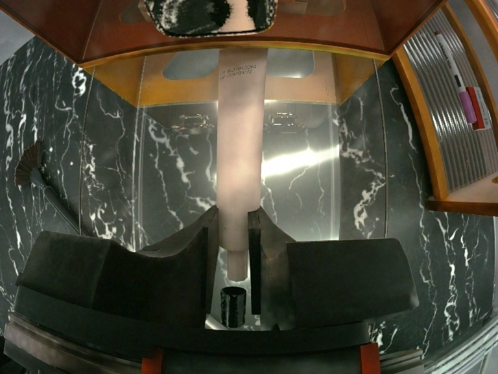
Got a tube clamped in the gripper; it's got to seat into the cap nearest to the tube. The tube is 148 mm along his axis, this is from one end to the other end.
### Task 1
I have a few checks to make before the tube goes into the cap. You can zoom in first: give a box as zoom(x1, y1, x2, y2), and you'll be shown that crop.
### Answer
zoom(190, 200, 300, 310)
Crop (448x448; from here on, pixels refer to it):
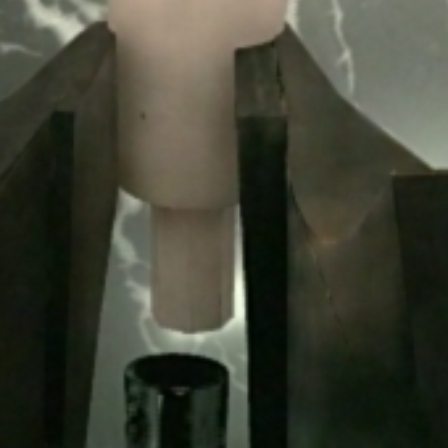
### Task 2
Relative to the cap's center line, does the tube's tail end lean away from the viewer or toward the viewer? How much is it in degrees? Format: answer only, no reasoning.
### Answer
Toward, 9°
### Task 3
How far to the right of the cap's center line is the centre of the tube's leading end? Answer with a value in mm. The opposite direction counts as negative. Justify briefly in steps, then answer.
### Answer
Leading end at (192, 315), cap at (177, 370)
Gap along the axis ≈ 10.6 mm
Pushed straight in, it lands at (190, 375)
Its miss has a component of 13.9 px to the right
Scale that way ≈ 6.16 px/mm
Offset = 13.9 / 6.16 = 2.3 mm
So: +2.3
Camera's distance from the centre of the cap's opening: 16.6 cm
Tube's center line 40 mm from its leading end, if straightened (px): (198, 65)
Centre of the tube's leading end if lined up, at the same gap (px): (178, 310)
